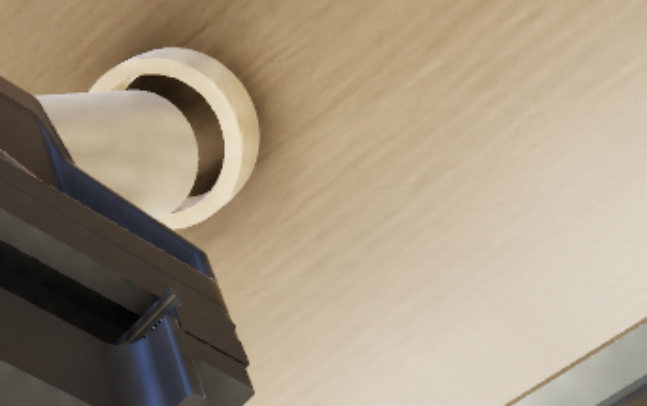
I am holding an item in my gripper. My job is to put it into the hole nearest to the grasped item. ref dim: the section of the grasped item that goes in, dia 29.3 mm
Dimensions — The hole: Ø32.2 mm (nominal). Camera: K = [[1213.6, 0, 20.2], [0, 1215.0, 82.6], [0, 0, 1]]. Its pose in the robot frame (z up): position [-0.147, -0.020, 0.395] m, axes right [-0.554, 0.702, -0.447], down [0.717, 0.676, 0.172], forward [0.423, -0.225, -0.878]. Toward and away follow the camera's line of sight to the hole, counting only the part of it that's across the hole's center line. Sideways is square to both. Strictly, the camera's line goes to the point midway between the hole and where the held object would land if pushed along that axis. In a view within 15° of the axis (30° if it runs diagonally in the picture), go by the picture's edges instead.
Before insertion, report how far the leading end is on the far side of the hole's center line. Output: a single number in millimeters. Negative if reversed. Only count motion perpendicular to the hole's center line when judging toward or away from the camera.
0

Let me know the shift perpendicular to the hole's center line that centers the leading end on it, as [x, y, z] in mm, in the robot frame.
[-0.1, 0.1, 0.0]

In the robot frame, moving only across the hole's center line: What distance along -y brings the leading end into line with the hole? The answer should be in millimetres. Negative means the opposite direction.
0

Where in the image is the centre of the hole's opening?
[156, 144]

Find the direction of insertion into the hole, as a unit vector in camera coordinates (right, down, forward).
[0.45, -0.17, 0.88]

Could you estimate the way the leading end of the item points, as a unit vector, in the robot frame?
[0.09, 0.12, -0.99]

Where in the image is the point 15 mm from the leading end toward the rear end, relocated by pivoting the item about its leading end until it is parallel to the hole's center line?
[110, 172]

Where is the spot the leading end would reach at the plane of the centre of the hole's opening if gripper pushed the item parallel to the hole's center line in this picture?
[155, 144]

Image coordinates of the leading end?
[136, 156]

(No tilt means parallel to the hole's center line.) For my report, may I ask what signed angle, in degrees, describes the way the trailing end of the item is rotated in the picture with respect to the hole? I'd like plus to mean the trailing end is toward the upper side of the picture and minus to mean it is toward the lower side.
+8.2°

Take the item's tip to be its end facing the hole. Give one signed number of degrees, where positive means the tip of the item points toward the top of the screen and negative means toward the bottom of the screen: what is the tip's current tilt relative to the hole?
-8.2

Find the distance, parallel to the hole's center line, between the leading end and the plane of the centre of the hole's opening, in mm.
12 mm

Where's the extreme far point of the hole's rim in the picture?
[102, 178]

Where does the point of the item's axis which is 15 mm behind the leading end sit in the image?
[108, 161]

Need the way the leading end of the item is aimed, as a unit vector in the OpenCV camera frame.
[0.48, -0.02, 0.88]

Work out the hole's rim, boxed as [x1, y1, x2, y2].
[91, 74, 224, 213]
